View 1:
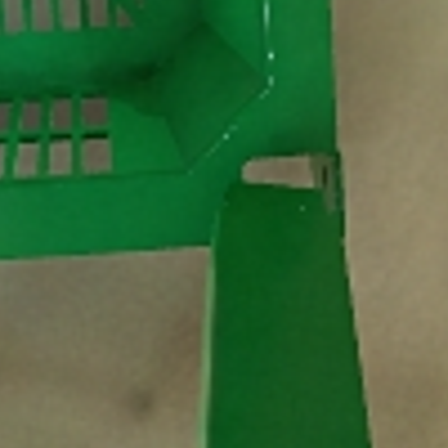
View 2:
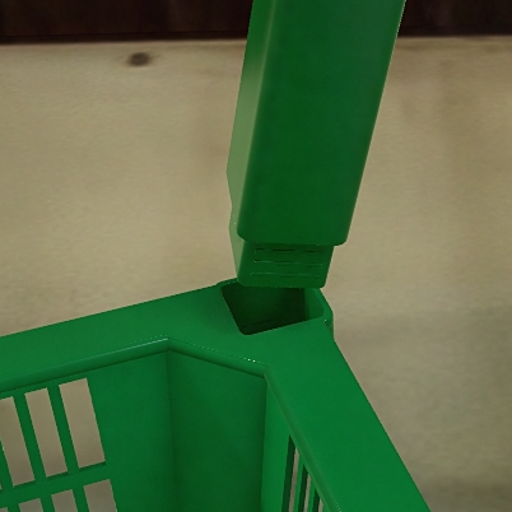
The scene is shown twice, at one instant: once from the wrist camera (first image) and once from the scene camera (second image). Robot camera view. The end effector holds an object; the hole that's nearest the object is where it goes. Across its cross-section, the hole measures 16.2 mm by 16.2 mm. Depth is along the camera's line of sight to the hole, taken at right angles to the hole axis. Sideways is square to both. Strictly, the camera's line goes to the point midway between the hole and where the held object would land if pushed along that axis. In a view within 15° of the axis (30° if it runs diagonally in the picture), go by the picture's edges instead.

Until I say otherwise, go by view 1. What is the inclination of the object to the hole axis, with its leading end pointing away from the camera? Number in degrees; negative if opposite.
-8

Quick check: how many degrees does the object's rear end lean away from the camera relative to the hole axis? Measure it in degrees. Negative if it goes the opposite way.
8

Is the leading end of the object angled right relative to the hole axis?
Yes

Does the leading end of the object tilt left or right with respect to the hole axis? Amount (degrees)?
Right, 11 deg

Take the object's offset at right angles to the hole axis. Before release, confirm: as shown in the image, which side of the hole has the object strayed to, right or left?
Left

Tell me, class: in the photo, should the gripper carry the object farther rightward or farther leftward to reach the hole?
It should carry it farther rightward.

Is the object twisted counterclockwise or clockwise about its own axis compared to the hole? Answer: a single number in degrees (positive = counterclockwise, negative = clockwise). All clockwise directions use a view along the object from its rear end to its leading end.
-10
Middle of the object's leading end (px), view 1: (269,225)
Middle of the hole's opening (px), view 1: (290,201)
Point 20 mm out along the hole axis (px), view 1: (308,233)
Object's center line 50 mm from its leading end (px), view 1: (275,398)
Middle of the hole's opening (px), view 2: (271,300)
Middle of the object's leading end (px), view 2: (276,259)
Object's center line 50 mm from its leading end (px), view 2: (327,5)
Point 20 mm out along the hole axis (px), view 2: (263,210)
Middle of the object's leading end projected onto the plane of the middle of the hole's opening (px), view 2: (281,316)
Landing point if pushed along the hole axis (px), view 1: (259,205)

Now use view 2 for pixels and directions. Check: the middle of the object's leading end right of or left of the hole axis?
Right

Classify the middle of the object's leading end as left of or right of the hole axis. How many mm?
Right, 2 mm

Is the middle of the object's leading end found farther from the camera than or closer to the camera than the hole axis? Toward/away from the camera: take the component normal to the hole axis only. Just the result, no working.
Closer

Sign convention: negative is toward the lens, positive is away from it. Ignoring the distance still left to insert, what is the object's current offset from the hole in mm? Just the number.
-5
